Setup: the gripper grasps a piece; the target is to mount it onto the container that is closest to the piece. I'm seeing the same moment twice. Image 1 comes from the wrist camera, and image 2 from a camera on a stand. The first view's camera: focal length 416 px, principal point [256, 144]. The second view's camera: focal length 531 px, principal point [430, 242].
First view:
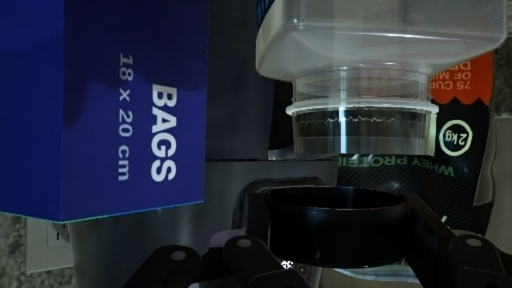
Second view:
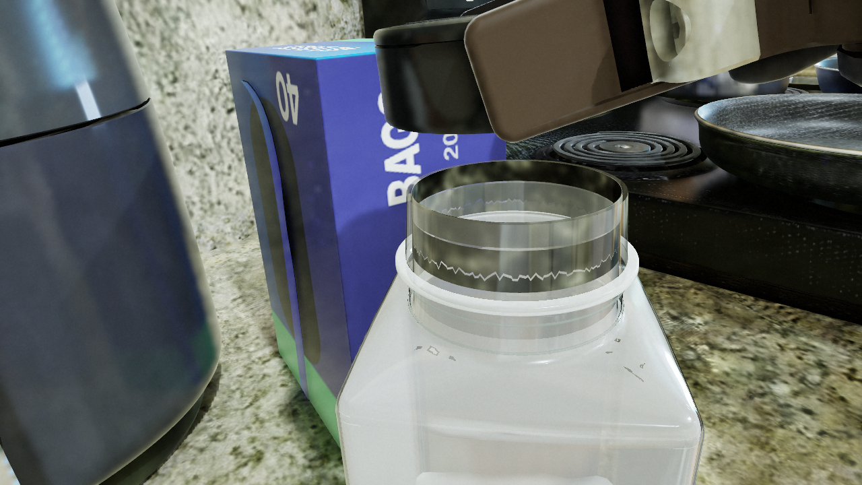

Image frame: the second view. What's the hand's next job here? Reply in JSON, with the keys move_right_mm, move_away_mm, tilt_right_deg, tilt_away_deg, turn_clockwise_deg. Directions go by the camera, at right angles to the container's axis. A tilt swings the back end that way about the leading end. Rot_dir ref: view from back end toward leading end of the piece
{"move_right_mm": 2.4, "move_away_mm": -8.8, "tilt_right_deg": 3, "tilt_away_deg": 1, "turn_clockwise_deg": 0}
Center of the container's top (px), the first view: [358, 153]
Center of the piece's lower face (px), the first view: [333, 196]
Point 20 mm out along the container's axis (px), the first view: [357, 206]
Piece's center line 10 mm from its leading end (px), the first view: [333, 221]
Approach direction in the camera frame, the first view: [0.02, -1.00, 0.02]
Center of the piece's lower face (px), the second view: [504, 106]
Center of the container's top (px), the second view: [514, 186]
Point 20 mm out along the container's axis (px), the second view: [515, 94]
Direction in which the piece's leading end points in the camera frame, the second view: [0.11, 0.91, 0.40]
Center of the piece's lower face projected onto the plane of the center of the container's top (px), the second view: [503, 175]
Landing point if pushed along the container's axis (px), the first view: [334, 153]
